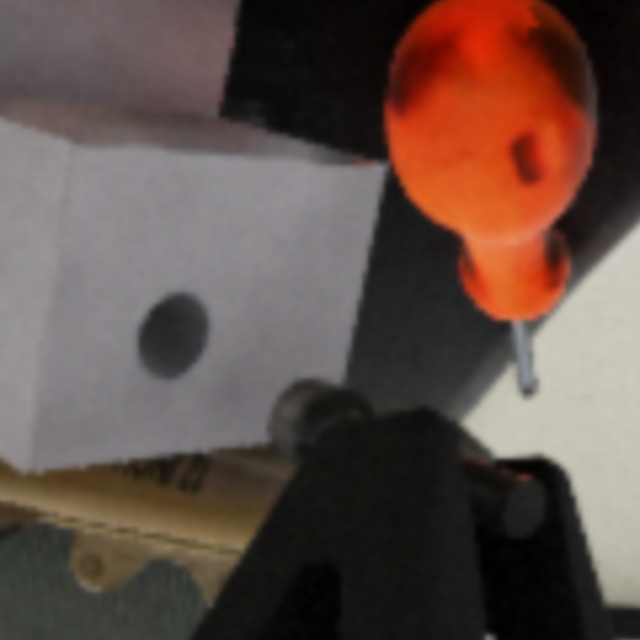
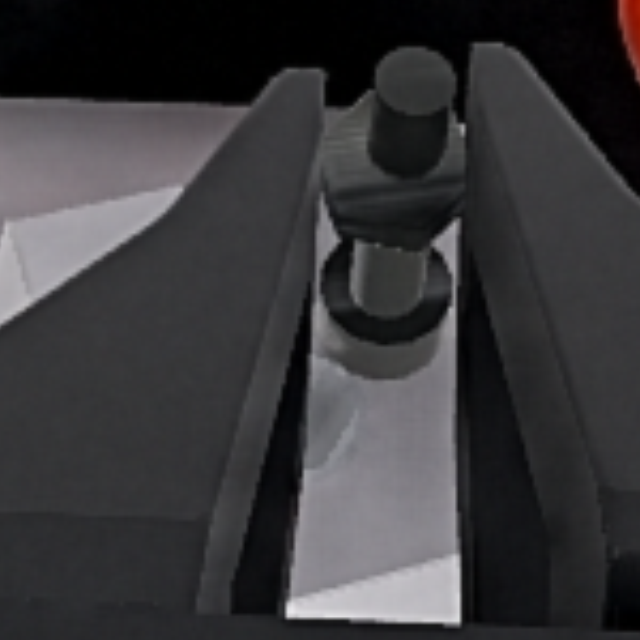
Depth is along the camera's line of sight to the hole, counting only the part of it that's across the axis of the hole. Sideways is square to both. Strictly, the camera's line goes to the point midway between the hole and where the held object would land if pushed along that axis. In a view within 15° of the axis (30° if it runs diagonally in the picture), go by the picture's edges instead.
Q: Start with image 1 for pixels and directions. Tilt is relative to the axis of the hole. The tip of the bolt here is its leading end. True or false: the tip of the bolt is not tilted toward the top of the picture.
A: True
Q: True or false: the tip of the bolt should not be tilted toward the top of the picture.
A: False
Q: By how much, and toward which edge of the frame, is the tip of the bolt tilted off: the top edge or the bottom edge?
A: 2.8° toward the bottom edge
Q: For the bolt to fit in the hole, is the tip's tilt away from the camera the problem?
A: Yes
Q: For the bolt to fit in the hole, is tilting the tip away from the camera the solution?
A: No
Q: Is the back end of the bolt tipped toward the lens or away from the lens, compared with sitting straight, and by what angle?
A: Toward the lens, 10.6°
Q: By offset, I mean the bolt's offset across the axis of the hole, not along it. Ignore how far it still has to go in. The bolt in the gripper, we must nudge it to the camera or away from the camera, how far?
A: To the camera, 1.8 mm.
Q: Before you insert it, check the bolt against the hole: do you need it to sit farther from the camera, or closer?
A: Closer
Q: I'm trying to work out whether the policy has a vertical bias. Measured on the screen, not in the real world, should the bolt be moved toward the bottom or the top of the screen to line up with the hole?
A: Top
